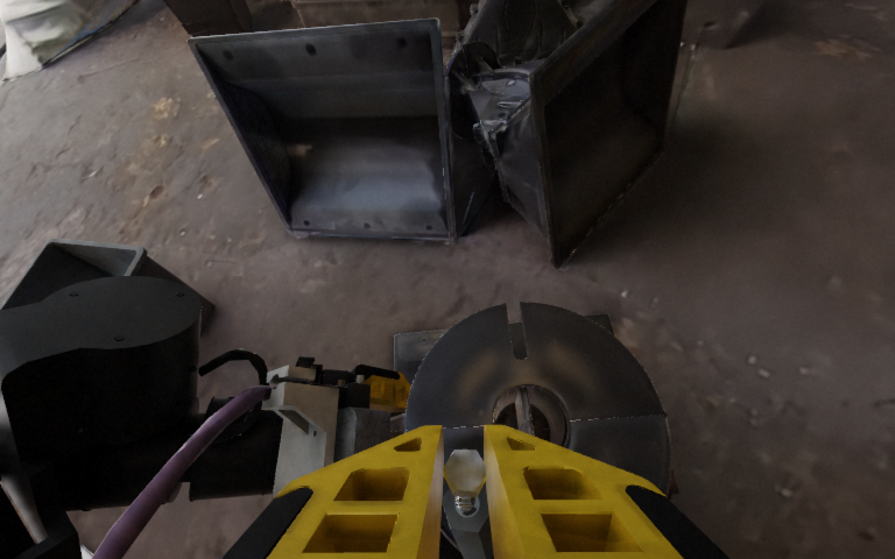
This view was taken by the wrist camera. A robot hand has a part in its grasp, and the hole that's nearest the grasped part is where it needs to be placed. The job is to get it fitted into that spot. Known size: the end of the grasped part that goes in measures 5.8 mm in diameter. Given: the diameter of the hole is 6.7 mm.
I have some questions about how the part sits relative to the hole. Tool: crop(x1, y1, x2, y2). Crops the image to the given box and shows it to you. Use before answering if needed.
crop(420, 430, 540, 550)
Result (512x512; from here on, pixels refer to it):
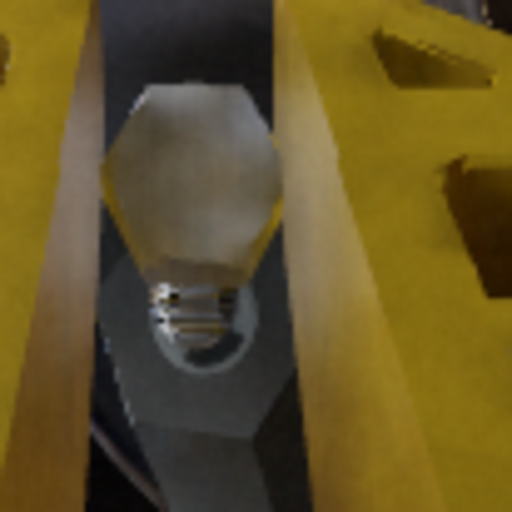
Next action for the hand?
Swing the part's rear end 6° left and 3° farther from the camera, pivoting on its leading end. Shift the part 1.9 mm farther from the camera. Then slide it straight in.
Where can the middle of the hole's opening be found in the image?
(204, 313)
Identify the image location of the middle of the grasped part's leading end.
(194, 303)
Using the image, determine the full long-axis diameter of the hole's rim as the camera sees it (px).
104 px
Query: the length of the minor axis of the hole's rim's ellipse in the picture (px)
91 px
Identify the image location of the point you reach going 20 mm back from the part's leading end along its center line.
(195, 194)
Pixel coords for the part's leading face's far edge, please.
(180, 258)
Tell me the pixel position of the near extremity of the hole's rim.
(219, 363)
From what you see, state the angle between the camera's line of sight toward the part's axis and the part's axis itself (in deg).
16°
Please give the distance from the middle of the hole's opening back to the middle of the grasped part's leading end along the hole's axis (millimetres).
8.2 mm
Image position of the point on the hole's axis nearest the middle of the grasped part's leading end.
(191, 272)
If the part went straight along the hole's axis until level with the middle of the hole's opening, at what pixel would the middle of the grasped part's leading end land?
(206, 343)
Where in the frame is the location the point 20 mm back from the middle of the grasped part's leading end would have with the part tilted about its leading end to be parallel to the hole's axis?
(157, 186)
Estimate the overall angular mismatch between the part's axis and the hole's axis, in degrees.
7°
